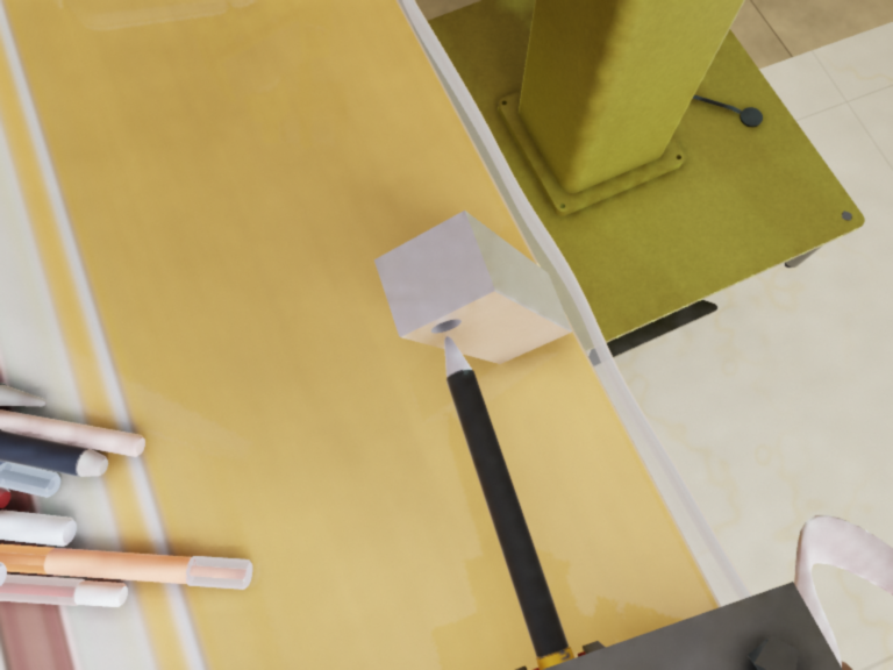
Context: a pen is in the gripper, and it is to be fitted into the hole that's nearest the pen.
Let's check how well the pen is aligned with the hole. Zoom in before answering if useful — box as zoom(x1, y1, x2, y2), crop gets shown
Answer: zoom(380, 300, 530, 450)
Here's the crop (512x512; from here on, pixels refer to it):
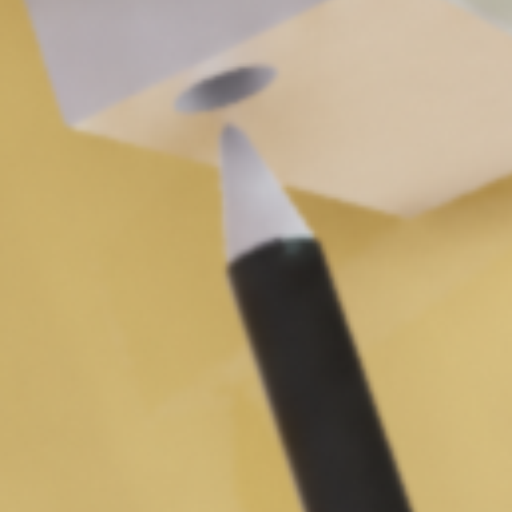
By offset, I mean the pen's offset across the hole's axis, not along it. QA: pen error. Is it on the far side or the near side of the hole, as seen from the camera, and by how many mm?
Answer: Far side, 8 mm
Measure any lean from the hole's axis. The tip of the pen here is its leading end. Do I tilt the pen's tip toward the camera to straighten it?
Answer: Yes.
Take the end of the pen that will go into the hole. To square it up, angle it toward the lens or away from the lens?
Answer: Toward the lens
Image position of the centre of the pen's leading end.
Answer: [227, 125]
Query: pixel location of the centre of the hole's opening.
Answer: [225, 89]
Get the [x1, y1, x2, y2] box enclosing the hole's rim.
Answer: [172, 65, 277, 113]
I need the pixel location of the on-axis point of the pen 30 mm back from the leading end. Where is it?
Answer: [329, 427]
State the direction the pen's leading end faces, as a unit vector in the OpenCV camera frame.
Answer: [-0.30, -0.89, 0.35]
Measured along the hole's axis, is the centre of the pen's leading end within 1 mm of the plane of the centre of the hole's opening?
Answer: yes
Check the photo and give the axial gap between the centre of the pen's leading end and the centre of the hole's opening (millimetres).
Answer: 1 mm
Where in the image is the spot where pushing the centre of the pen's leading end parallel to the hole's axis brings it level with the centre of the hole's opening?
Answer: [225, 117]
